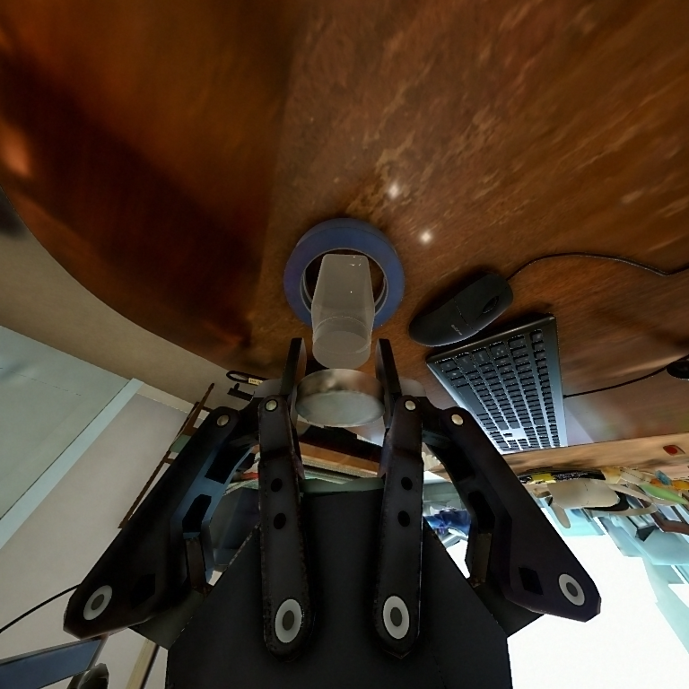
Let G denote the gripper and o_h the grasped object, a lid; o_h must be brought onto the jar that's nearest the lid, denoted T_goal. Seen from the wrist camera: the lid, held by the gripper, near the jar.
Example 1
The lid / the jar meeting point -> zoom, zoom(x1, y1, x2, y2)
zoom(270, 290, 420, 440)
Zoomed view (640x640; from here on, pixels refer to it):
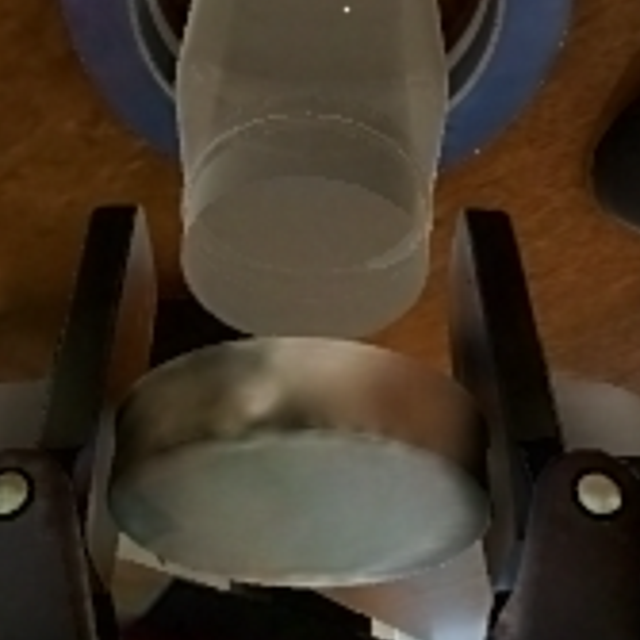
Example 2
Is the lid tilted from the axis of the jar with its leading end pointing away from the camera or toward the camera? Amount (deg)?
toward, 4°
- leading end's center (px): (301, 438)
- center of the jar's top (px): (304, 270)
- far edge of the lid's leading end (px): (298, 514)
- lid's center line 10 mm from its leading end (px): (298, 517)
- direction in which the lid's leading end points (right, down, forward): [0.02, -0.75, 0.66]
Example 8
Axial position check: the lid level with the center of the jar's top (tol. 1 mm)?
no
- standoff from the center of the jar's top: 28.4 mm
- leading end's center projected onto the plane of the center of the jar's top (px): (308, 268)
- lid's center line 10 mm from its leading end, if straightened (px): (298, 515)
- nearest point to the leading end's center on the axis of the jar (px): (297, 440)
